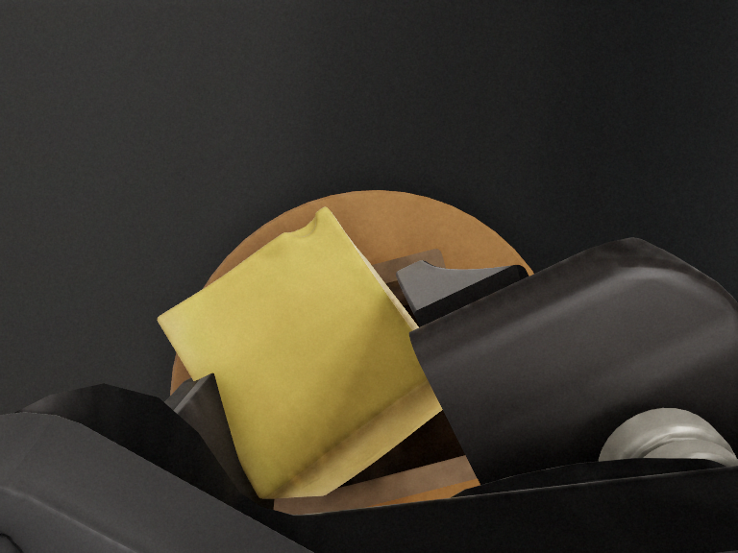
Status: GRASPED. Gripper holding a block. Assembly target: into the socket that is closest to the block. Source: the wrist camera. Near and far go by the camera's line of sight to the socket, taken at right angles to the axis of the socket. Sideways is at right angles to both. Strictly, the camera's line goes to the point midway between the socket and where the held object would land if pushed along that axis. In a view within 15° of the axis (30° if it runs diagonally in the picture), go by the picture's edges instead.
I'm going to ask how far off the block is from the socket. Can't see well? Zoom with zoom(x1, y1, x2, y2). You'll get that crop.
zoom(170, 93, 630, 553)
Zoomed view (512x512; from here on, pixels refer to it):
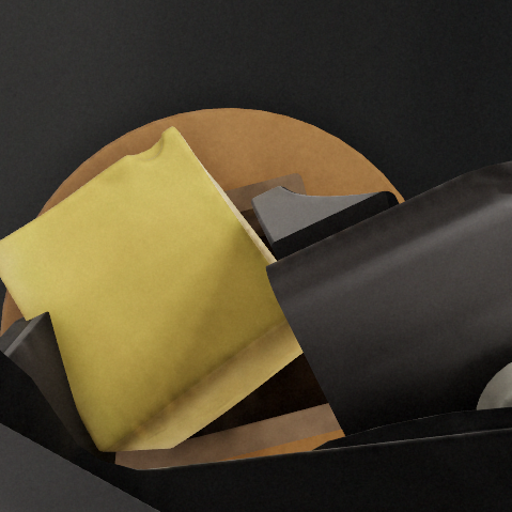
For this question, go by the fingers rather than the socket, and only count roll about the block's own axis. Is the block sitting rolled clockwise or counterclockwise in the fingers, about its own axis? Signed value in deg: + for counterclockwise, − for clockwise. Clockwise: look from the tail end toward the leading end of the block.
11.5
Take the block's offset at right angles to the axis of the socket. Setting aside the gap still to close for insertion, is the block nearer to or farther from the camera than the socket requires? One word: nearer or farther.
farther
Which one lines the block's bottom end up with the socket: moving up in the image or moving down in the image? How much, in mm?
0.5 mm down
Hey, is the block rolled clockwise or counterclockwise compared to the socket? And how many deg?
21.9° counterclockwise
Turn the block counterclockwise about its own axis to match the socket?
No
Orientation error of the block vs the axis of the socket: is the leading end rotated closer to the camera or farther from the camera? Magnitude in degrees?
0.4° farther
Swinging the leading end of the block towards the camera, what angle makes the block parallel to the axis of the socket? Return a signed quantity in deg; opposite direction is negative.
0.4
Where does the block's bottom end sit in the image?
(196, 312)
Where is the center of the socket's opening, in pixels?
(209, 322)
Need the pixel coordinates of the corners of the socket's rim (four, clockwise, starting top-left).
(95, 249), (283, 196), (335, 404), (131, 452)
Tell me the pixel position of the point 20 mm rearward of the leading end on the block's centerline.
(164, 295)
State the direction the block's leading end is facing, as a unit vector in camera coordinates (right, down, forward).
[0.22, 0.25, 0.94]
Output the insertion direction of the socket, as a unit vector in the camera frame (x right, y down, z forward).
[0.23, 0.25, 0.94]
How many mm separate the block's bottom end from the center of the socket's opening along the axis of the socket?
0.6 mm
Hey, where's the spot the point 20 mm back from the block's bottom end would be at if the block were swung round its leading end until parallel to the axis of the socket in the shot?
(163, 295)
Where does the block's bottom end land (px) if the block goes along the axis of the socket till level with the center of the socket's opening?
(197, 313)
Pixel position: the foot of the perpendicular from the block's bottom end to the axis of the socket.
(208, 321)
